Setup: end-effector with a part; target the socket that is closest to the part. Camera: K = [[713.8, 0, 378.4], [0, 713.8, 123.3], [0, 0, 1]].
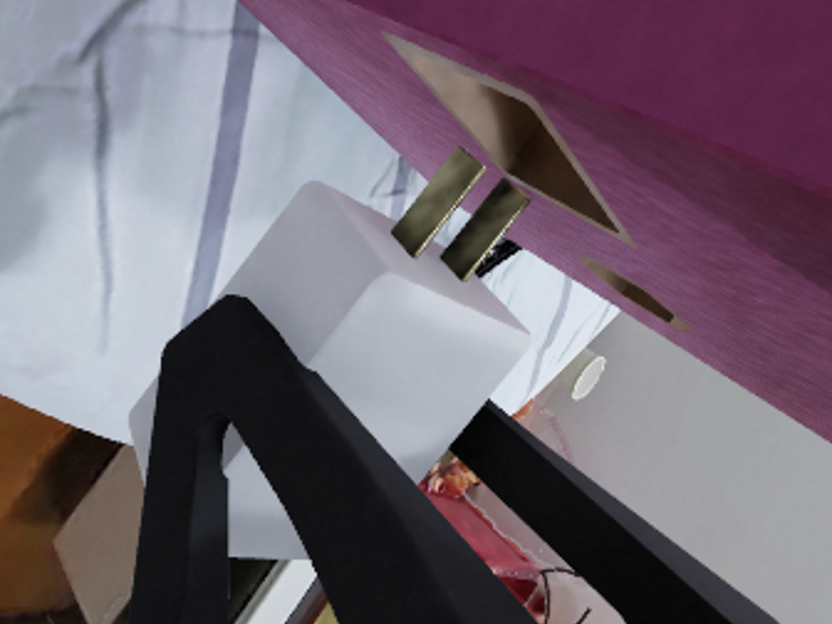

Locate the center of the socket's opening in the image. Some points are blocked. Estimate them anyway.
[516, 146]
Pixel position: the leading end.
[496, 172]
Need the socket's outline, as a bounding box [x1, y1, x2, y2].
[398, 46, 622, 236]
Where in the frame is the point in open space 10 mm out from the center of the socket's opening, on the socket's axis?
[476, 200]
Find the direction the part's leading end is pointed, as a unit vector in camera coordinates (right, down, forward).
[0.61, -0.79, -0.09]
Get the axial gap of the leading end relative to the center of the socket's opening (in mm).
4.5
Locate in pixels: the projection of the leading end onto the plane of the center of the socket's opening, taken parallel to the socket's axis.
[513, 148]
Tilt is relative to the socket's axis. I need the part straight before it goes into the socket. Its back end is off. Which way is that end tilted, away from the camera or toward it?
Away from the camera.
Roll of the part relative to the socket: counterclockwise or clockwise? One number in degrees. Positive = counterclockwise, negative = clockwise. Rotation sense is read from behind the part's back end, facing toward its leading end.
4.6
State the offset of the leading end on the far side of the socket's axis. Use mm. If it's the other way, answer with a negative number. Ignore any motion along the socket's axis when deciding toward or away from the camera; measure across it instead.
2.5
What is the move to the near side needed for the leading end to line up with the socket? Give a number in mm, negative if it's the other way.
2.5
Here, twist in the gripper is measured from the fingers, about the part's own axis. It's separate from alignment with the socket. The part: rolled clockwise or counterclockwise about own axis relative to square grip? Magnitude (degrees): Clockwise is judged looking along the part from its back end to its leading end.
13.5° counterclockwise
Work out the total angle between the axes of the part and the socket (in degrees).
12.2
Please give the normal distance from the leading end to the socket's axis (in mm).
2.5
